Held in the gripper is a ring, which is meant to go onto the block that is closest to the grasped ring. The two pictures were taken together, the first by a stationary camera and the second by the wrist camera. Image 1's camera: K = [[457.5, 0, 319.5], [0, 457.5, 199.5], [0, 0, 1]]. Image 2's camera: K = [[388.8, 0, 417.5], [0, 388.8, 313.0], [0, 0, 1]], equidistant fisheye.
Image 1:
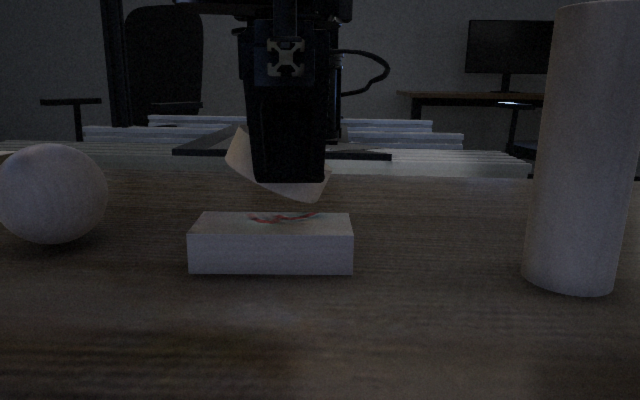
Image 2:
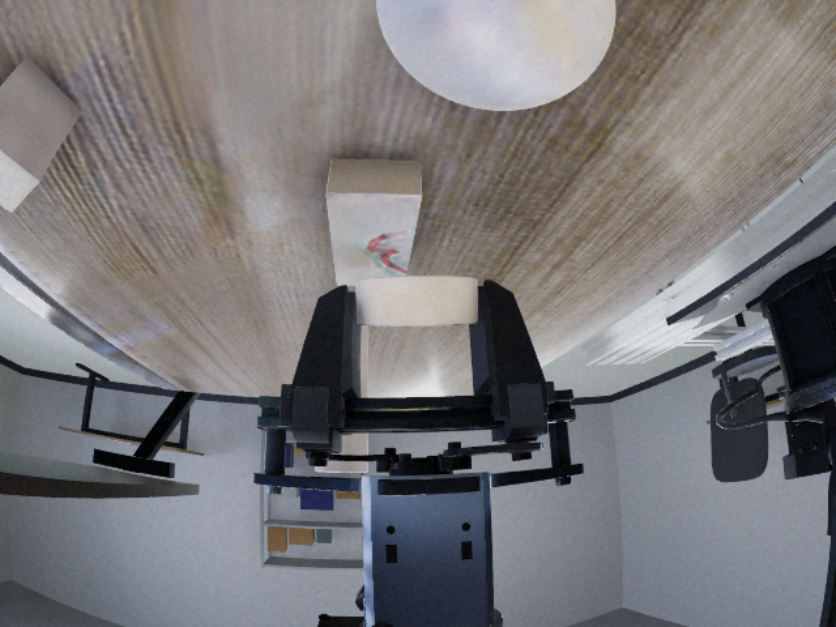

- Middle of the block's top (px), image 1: (273, 222)
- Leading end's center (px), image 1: (271, 179)
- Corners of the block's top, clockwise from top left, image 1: (203, 210), (348, 212), (355, 235), (184, 233)
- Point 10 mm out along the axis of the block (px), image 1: (273, 196)
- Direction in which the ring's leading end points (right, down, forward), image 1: [-0.44, 0.88, 0.18]
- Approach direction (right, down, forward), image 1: [-0.02, 0.97, 0.25]
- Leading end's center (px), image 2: (416, 279)
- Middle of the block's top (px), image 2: (371, 248)
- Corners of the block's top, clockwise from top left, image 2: (324, 192), (423, 196), (404, 287), (336, 286)
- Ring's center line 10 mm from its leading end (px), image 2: (416, 308)
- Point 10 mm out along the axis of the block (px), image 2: (371, 272)
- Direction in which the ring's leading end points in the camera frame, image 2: [-0.01, -1.00, -0.03]
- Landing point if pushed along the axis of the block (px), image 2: (415, 247)
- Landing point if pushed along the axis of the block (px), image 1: (271, 211)

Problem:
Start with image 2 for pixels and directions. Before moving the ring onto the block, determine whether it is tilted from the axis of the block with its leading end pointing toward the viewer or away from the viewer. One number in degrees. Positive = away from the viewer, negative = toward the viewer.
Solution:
-25.4

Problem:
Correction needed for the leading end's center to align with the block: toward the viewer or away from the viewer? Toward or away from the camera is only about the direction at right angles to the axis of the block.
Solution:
Away

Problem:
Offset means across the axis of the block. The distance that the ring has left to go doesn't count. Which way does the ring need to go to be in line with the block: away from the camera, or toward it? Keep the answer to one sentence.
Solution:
It needs to go away from the camera.
